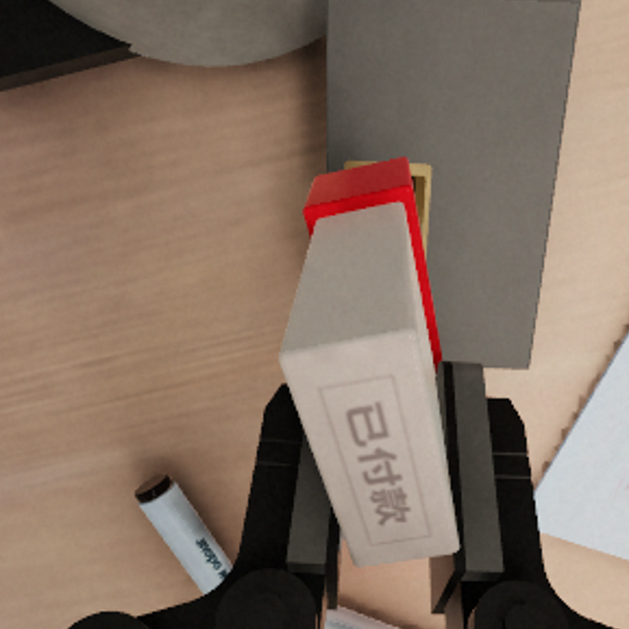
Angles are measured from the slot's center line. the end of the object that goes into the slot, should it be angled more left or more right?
left
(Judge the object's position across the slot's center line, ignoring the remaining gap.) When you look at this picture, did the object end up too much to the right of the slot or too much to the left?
left
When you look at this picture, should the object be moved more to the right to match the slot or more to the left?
right
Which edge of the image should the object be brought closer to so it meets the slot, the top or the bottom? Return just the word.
bottom
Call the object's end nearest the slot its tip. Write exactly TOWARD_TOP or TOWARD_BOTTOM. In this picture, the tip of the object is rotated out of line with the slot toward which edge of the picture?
TOWARD_TOP
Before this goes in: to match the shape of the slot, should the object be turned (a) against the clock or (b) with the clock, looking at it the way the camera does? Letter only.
b
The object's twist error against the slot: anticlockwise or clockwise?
The twist error is anticlockwise.
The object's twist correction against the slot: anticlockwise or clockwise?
The twist correction is clockwise.
